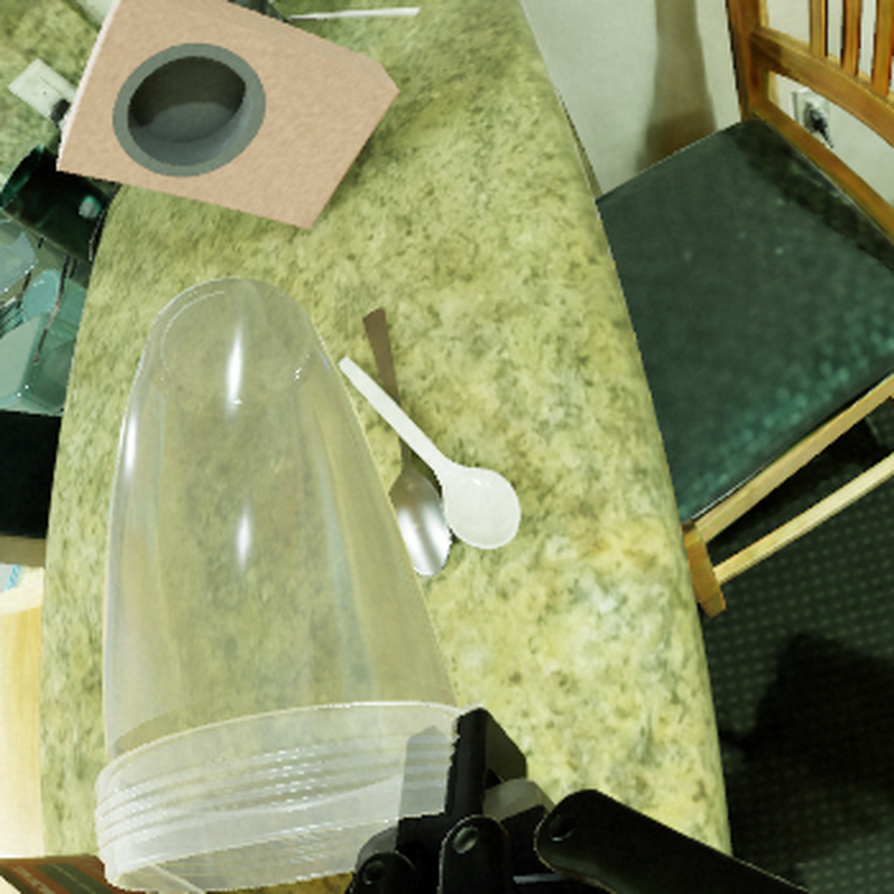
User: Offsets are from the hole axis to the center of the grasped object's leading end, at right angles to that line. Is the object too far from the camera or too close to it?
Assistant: Too close to the camera, by 4.0 mm.

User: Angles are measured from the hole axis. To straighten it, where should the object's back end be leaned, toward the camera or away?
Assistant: It should be leaned away from the camera.

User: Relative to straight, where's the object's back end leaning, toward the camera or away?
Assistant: It's leaning toward the camera.

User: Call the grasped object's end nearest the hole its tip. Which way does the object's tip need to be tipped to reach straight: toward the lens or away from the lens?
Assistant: Toward the lens, by 6°.

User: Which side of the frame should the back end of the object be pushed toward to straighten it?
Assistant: Right

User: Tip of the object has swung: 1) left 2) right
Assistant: 2
